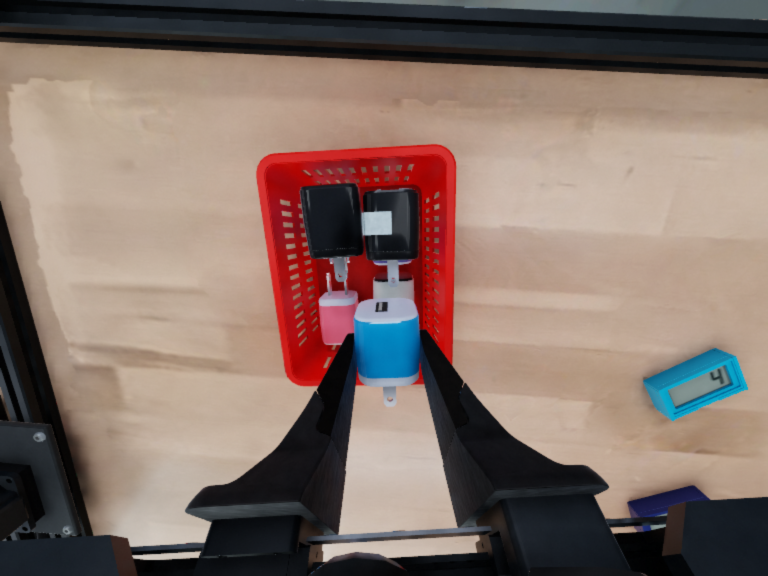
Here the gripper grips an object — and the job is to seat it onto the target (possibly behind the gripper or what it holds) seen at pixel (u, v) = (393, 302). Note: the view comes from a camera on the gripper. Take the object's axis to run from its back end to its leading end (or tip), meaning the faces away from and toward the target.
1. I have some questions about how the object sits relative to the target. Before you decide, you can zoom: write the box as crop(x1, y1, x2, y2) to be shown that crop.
crop(330, 260, 470, 400)
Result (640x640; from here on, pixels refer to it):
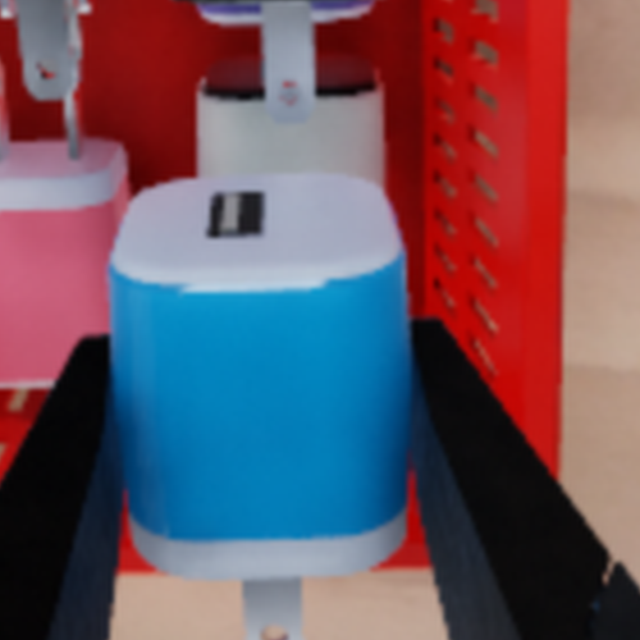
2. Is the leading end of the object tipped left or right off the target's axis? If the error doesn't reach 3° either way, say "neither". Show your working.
Leading end at (264, 301)
30 mm back along its center line: (262, 433)
If it were straight, that would be at (256, 418)
The difference has a component of 5.7 px right
At about 10.31 px/mm, that's 5.7 / 10.31 = 0.6 mm
Its back end leans asin(0.6 / 30) = 1° that way, so its leading end points left
So: neither
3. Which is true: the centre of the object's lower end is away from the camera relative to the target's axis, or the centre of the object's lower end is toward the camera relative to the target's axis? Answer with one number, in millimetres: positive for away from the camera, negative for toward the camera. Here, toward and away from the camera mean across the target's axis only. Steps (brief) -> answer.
Leading end at (264, 301), target at (292, 195)
Gap along the axis ≈ 39.9 mm
Pushed straight on, it lands at (270, 200)
Its miss has a component of 6.0 px away from the camera
Scale that way ≈ 6.31 px/mm
Offset = 6.0 / 6.31 = 1.0 mm
So: 1.0
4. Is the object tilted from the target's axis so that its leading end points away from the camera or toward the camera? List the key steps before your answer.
If it were straight, the object would be seen about 22° from end-on
It's seen about 25° from end-on
Its back end leans 25 - 22 = 3° away from the camera, so its leading end points toward the camera
So: toward
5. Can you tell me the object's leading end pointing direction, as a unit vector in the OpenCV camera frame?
[0.02, -0.30, 0.95]
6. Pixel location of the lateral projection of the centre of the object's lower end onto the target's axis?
(292, 294)
